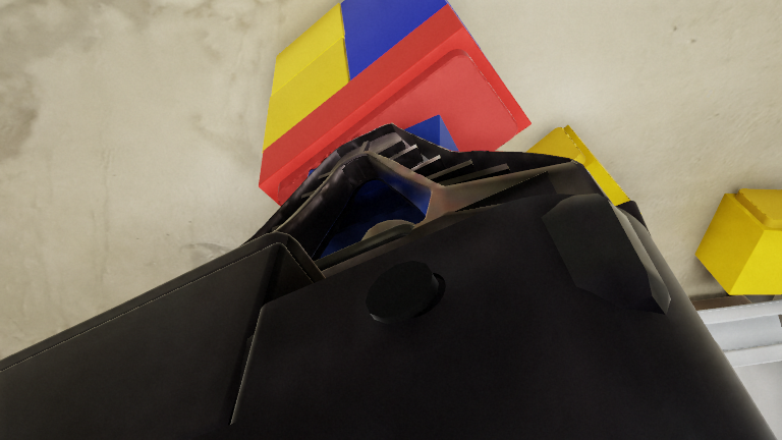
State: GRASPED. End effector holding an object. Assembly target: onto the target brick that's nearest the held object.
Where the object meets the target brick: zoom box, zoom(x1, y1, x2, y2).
zoom(190, 0, 590, 400)
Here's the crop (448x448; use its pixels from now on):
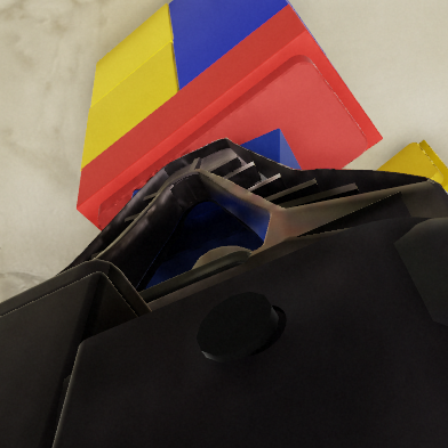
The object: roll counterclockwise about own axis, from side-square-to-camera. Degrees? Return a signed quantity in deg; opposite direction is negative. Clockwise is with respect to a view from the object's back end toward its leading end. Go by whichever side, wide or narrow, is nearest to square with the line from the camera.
31
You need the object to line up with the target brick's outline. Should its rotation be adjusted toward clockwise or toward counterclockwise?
It should be adjusted toward counterclockwise.
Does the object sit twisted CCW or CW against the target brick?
It sits twisted 9° CW.
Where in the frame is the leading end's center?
(241, 222)
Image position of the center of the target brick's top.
(231, 184)
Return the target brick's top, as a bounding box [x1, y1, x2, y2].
[90, 54, 374, 290]
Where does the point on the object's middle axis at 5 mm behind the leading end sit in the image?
(240, 237)
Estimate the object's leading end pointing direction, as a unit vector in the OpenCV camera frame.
[0.07, -0.61, 0.79]
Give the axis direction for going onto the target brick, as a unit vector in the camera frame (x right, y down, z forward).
[-0.11, -0.57, 0.81]
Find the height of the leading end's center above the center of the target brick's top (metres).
0.016
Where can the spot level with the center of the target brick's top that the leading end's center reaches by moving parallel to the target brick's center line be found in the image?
(232, 184)
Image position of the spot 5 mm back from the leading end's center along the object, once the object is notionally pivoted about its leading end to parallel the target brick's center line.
(244, 236)
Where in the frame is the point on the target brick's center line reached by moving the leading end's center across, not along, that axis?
(240, 222)
